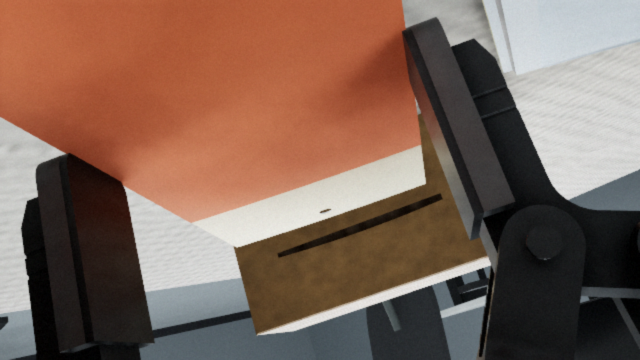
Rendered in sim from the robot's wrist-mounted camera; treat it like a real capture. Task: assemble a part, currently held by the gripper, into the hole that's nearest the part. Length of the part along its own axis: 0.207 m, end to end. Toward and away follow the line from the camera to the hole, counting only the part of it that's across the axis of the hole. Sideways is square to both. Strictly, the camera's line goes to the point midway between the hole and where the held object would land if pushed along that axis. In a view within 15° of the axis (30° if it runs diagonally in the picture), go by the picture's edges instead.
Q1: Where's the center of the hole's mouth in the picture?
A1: x=357, y=228

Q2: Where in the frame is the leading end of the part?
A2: x=329, y=216

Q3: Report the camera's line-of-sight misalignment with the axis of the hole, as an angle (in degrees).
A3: 16 deg

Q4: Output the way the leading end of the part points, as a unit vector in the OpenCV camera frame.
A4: [0.21, 0.29, 0.93]

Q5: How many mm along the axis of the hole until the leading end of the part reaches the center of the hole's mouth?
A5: 36 mm

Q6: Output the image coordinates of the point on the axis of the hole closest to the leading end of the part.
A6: x=330, y=215

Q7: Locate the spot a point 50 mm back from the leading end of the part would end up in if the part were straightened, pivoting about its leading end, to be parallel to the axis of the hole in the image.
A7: x=272, y=189

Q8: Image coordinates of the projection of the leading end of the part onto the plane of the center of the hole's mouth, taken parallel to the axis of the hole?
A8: x=357, y=228

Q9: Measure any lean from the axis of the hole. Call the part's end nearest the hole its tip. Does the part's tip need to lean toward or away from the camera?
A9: It needs to lean toward the camera.

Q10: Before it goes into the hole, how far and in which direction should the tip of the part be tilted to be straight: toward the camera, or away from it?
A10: 3° toward the camera

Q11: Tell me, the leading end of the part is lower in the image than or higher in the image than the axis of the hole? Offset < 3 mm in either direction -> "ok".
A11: ok

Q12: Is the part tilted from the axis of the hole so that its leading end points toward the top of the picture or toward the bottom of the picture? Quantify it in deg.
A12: Down, 8 deg
